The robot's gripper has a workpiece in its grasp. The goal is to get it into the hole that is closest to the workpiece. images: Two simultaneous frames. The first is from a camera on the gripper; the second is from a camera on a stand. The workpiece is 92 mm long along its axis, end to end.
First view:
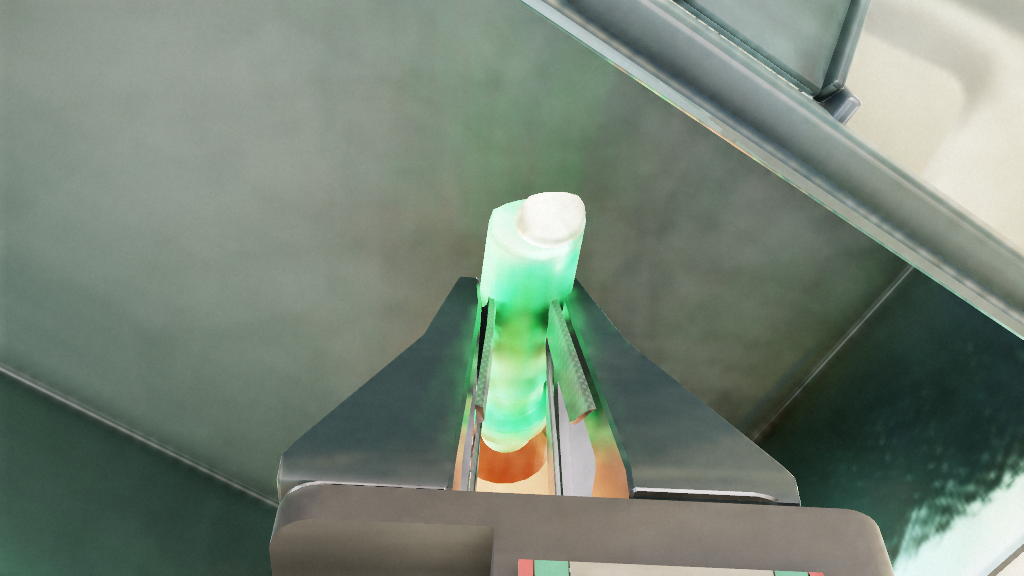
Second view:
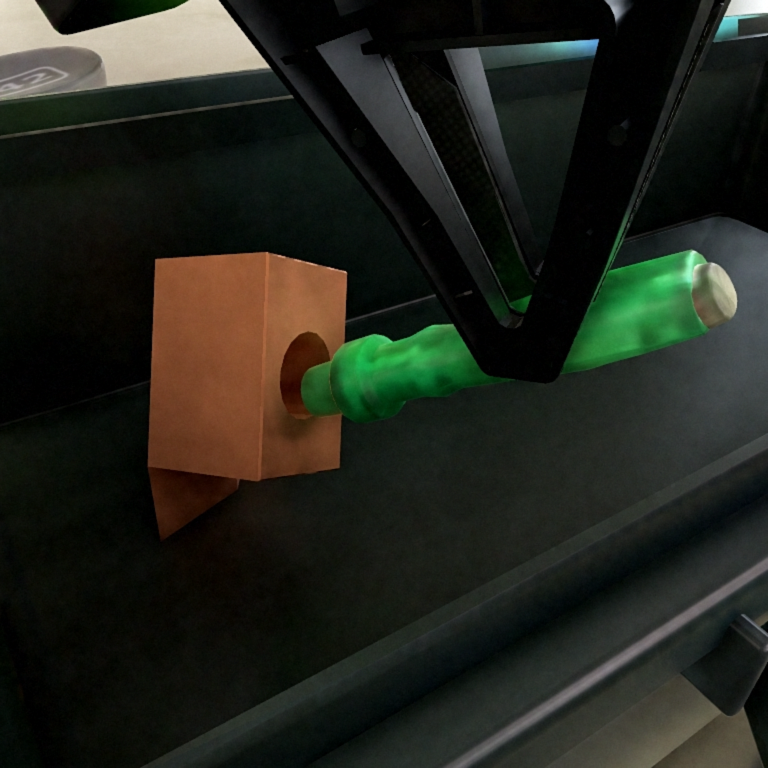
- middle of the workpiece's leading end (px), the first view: (506, 430)
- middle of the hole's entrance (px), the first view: (505, 449)
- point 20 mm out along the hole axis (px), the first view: (511, 394)
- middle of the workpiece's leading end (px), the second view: (316, 392)
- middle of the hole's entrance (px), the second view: (306, 375)
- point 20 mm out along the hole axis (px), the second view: (380, 378)
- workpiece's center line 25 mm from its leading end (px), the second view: (399, 369)
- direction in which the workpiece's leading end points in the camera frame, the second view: [-0.76, 0.20, 0.62]
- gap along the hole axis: 1 mm
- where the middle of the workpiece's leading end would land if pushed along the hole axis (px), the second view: (311, 392)
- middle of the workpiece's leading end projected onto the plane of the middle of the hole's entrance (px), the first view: (506, 434)
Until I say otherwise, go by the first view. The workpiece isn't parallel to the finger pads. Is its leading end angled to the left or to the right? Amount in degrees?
0.1 degrees left
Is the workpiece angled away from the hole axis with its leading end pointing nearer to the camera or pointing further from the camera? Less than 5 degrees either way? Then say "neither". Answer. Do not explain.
further
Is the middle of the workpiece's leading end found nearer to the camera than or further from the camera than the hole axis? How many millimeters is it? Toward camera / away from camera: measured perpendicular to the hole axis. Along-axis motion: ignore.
4 mm further
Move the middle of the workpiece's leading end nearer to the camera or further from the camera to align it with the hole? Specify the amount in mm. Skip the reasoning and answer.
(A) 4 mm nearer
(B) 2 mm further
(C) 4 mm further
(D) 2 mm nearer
A
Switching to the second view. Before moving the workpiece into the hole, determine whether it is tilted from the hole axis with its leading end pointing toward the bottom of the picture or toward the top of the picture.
down
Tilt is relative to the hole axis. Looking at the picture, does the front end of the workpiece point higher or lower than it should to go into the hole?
lower
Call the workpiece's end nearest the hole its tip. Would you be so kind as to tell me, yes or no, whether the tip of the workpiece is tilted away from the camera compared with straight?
Yes
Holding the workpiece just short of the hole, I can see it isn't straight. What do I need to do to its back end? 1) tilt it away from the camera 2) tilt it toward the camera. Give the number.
1
